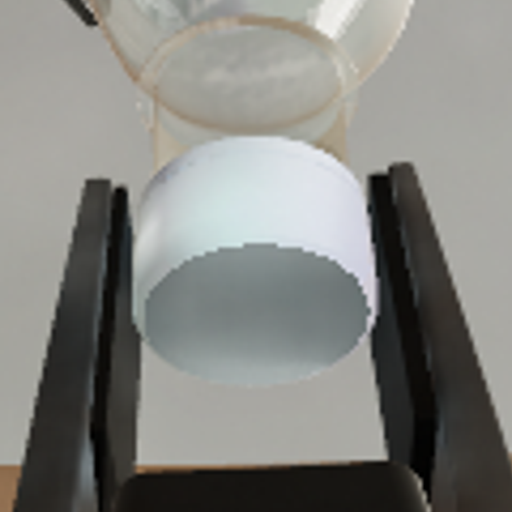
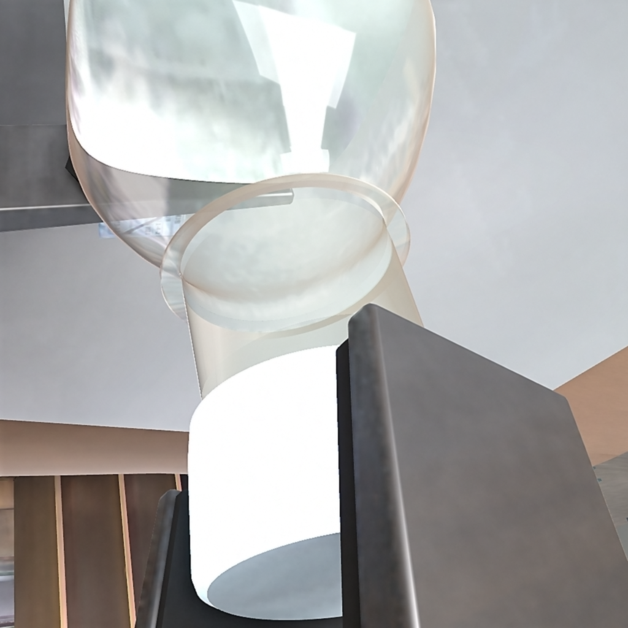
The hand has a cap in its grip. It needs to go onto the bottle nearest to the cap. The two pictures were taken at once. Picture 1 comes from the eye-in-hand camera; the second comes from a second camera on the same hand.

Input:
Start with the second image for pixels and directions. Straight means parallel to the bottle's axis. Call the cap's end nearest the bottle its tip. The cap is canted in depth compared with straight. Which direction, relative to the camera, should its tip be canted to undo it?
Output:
Toward the camera

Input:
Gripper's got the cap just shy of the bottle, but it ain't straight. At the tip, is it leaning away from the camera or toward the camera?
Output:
Away

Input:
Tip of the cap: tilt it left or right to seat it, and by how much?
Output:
Left by 5°

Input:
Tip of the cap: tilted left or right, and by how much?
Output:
Right by 5°
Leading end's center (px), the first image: (251, 220)
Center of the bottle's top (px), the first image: (250, 188)
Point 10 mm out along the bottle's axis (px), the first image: (252, 237)
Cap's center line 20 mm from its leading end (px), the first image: (256, 317)
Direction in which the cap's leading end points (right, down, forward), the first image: [-0.03, -0.71, 0.70]
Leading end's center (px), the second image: (329, 423)
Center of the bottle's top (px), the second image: (318, 380)
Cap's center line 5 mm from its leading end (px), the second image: (334, 457)
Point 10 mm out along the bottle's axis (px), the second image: (335, 446)
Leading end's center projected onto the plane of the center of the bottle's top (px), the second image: (317, 380)
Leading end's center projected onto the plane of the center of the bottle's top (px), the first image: (250, 187)
